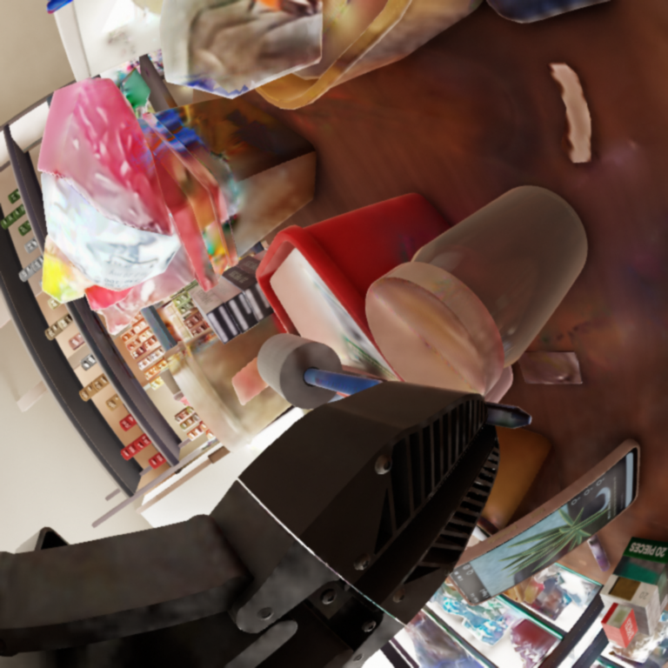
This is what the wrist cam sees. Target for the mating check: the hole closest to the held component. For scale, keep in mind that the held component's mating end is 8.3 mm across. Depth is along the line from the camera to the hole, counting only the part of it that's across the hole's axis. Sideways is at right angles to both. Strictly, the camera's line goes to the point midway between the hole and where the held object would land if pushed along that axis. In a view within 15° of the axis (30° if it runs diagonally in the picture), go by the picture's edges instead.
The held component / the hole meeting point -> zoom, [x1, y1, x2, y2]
[260, 330, 360, 430]
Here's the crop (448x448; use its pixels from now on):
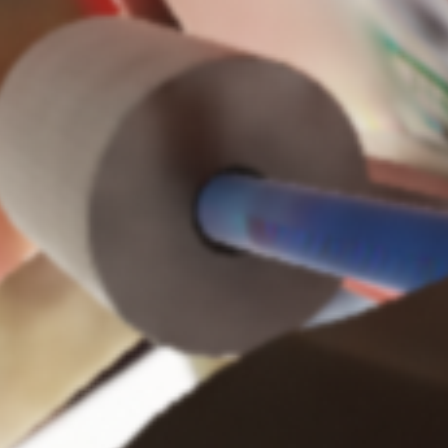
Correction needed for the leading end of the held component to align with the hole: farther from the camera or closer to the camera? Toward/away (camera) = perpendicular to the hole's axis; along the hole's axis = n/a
Farther
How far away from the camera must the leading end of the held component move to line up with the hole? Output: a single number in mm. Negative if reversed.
3
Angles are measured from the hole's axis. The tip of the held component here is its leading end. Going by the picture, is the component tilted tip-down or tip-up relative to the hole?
tip-down
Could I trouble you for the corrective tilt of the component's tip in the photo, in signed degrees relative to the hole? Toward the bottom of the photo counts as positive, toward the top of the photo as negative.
-8°
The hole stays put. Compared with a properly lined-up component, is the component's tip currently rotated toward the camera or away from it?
The tip is rotated 4° toward the camera.
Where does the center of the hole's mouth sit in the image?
(234, 210)
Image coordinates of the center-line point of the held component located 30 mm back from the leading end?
(369, 240)
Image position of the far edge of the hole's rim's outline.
(270, 230)
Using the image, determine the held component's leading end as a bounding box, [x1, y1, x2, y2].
[191, 176, 242, 234]
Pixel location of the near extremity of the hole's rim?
(197, 190)
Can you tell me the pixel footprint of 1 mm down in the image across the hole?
8.5
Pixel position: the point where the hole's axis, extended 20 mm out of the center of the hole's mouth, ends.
(310, 251)
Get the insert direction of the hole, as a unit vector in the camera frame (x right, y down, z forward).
[-0.46, -0.10, 0.88]
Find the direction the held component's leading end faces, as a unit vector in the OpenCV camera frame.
[-0.57, -0.01, 0.82]
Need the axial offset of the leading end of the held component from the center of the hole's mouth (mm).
1 mm
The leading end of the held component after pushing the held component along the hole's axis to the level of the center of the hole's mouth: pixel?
(214, 203)
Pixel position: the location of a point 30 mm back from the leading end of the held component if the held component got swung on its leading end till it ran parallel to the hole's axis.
(335, 270)
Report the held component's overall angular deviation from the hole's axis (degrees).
9°
